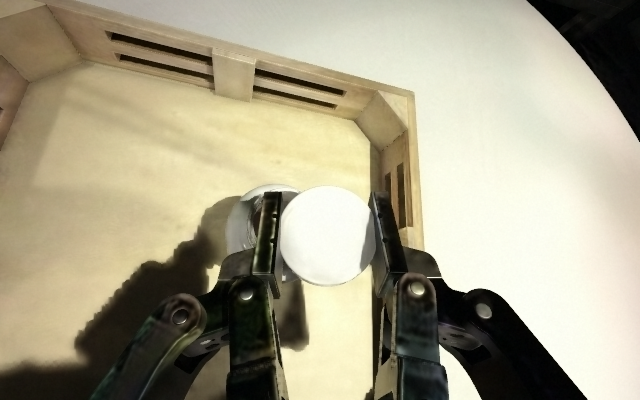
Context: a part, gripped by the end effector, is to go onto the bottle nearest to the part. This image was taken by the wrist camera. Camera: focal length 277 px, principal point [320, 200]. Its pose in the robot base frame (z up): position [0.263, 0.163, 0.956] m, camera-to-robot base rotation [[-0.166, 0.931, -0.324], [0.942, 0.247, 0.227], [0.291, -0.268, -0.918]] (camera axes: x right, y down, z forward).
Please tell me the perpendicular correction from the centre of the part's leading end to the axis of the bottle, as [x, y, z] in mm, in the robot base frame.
[-5.9, -15.7, 0.0]

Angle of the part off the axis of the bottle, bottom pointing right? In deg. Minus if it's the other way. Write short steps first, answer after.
Bottom at [326, 237]
10 mm back along its center line: [327, 232]
If it were straight, that would be at [334, 234]
The difference has a component of 6.5 px left
At about 2.4 px/mm, that's 6.5 / 2.4 = 2.7 mm
Its top leans asin(2.7 / 10) = 16° that way, so its bottom points right
=> +16

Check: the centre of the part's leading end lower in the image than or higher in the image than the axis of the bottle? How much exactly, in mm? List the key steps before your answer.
Bottom at [326, 237], bottle at [287, 222]
Gap along the axis ≈ 14.2 mm
Pushed straight on, it lands at [317, 242]
Its miss has a component of 17.9 px down in the image
Scale that way ≈ 2.1 px/mm
Offset = 17.9 / 2.1 = 8.5 mm
=> Lower, 8.5 mm

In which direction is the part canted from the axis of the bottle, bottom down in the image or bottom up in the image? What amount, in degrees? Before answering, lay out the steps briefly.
Bottom at [326, 237]
10 mm back along its center line: [327, 232]
If it were straight, that would be at [334, 234]
The difference has a component of 1.1 px up in the image
At about 2.52 px/mm, that's 1.1 / 2.52 = 0.4 mm
Its top leans asin(0.4 / 10) = 2° that way, so its bottom points down in the image
=> Down, 2°

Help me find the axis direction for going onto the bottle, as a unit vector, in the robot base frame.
[0.00, 0.00, -1.00]

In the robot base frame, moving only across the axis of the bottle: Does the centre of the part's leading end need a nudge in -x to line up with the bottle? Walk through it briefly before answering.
Move right ≈ -14.5 mm, along [-0.17, 0.98, 0.00]
Move down in the image ≈ -8.5 mm, along [0.98, 0.17, 0.00]
x: -14.5 × -0.17 + -8.5 × 0.98 = -5.9 mm
=> Yes

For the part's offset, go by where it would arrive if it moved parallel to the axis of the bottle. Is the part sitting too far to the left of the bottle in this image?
No
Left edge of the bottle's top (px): [249, 220]
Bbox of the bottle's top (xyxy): [249, 187, 323, 260]
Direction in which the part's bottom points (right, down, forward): [-0.02, 0.32, 0.95]
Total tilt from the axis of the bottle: 16°
